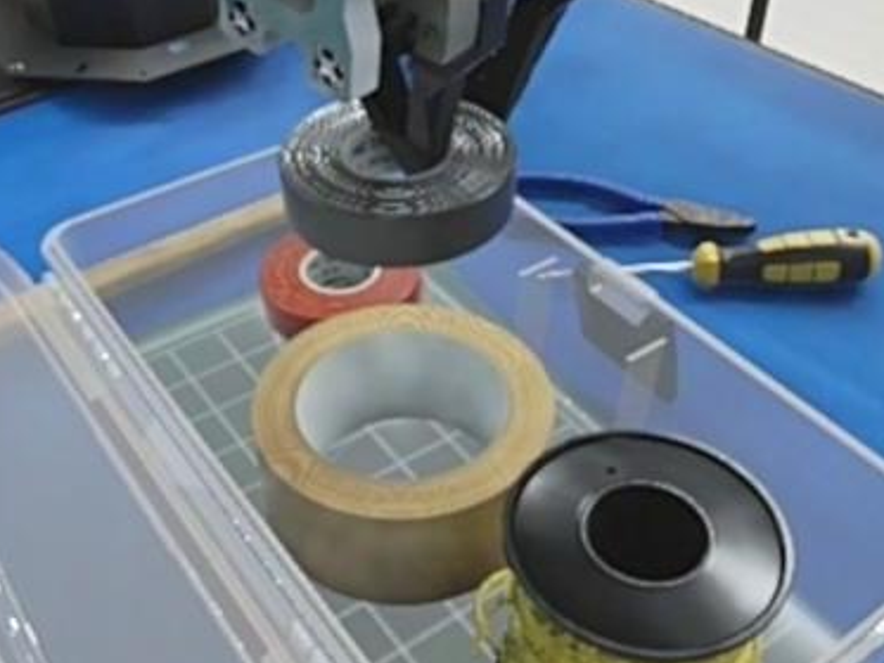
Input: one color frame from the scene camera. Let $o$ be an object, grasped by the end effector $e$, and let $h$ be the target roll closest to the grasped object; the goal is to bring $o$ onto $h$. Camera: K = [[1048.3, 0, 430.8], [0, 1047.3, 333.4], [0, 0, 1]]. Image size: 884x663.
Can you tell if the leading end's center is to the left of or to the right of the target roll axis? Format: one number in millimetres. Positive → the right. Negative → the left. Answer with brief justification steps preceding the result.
Leading end at [399, 199], target roll at [402, 399]
Gap along the axis ≈ 74.9 mm
Pushed straight on, it lands at [404, 365]
Its miss has a component of 3.6 px to the right
Scale that way ≈ 2.69 px/mm
Offset = 3.6 / 2.69 = 1.3 mm
=> 1.3
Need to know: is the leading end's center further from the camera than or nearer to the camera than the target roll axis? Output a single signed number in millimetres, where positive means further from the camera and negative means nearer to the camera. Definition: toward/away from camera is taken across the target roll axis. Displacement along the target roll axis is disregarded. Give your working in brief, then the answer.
Leading end at [399, 199], target roll at [402, 399]
Gap along the axis ≈ 74.9 mm
Pushed straight on, it lands at [404, 365]
Its miss has a component of 34.0 px further from the camera
Scale that way ≈ 1.85 px/mm
Offset = 34.0 / 1.85 = 18.4 mm
=> 18.4
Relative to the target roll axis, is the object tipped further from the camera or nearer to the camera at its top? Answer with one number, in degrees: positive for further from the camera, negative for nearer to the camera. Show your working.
If it were straight, the object would be seen about 56° from end-on
It's seen about 56° from end-on
Its top leans 56 - 56 = 0°
=> 0
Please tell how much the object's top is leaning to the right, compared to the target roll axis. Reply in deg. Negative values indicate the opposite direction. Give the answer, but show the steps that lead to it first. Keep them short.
Leading end at [399, 199]
10 mm back along its center line: [398, 173]
If it were straight, that would be at [398, 173]
The difference has a component of 0.4 px to the left
At about 3.07 px/mm, that's 0.4 / 3.07 = 0.1 mm
Its top leans asin(0.1 / 10) = 1° that way, so its leading end points to the right
=> -1
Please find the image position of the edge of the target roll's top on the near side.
[406, 519]
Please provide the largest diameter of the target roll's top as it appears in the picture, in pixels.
305 px
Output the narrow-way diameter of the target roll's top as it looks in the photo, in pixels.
215 px
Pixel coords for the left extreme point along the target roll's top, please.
[249, 404]
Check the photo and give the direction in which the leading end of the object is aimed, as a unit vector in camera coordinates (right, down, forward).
[0.02, 0.75, 0.66]
